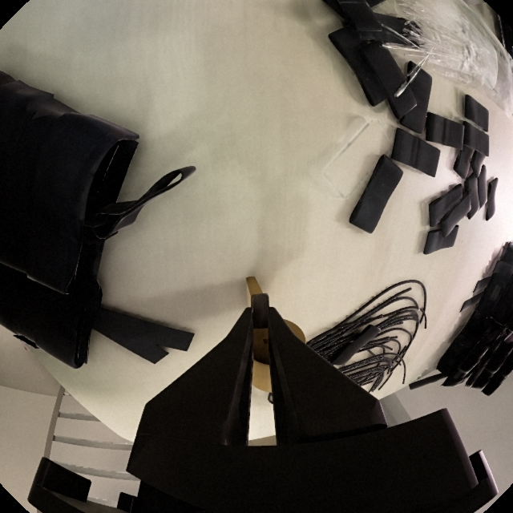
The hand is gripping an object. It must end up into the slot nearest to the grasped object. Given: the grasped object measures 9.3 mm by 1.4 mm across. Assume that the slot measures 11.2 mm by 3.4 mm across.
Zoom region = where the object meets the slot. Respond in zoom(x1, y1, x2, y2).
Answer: zoom(210, 280, 310, 380)
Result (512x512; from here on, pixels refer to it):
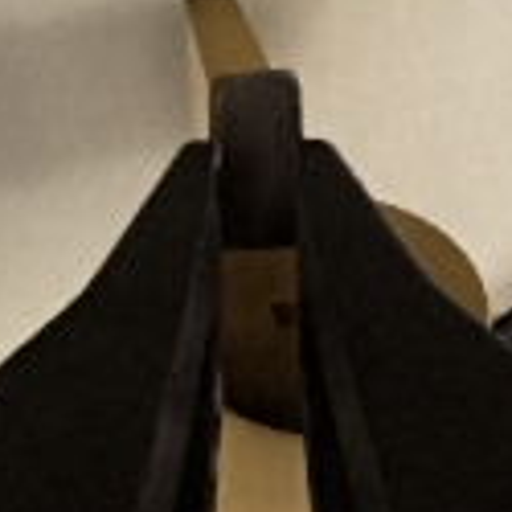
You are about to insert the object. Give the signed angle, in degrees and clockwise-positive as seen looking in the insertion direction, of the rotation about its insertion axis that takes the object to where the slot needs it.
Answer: -11.9°
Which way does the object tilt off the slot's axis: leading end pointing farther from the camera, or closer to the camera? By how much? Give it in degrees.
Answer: closer, 7.1 degrees
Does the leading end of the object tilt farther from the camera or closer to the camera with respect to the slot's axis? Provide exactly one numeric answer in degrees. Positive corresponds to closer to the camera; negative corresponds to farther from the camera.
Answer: +7.1
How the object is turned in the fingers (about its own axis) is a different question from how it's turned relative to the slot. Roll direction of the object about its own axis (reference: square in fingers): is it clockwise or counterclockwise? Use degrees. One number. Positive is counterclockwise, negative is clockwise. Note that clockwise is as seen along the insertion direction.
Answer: +1.0
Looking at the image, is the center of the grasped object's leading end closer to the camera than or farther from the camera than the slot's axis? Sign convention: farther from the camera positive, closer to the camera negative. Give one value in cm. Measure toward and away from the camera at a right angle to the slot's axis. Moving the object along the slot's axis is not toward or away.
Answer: +0.17
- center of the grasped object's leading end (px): (258, 245)
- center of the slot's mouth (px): (327, 305)
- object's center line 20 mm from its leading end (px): (251, 76)
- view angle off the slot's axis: 40.3 degrees
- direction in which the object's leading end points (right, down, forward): [0.04, 0.92, 0.38]
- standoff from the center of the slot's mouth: 0.75 cm
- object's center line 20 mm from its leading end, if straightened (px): (254, 91)
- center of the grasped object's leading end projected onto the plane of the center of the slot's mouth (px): (259, 293)
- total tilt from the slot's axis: 7.1 degrees
